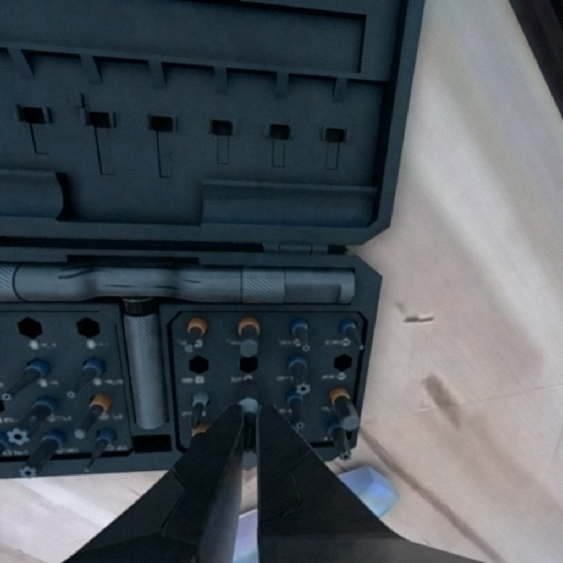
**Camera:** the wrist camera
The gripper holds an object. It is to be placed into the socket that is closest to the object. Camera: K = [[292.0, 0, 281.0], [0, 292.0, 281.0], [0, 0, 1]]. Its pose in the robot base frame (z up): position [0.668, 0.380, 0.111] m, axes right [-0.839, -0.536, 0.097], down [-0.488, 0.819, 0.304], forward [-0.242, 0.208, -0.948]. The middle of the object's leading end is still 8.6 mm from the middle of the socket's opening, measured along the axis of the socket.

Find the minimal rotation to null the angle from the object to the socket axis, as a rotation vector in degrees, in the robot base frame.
[1, 1, 0]

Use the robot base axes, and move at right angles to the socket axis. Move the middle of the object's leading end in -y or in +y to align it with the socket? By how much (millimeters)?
2.5 mm -y

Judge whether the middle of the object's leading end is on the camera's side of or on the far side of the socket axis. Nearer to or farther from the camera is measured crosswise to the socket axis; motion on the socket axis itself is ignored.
Far side

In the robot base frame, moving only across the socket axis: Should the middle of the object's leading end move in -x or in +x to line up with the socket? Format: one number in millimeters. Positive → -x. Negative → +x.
-1.5

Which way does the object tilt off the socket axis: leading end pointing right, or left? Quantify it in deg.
0.2 degrees left

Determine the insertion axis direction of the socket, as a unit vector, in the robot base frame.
[0.00, 0.00, -1.00]

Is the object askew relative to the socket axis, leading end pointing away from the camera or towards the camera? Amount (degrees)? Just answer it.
1.0 degrees towards

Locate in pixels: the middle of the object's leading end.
(248, 386)

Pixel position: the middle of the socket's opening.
(248, 364)

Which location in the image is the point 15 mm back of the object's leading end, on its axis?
(248, 419)

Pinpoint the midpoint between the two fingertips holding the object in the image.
(249, 425)

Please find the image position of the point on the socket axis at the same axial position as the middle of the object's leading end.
(248, 378)

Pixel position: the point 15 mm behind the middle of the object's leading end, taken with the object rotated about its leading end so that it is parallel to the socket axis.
(248, 418)

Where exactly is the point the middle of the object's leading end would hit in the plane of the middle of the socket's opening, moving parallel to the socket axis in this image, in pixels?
(248, 371)
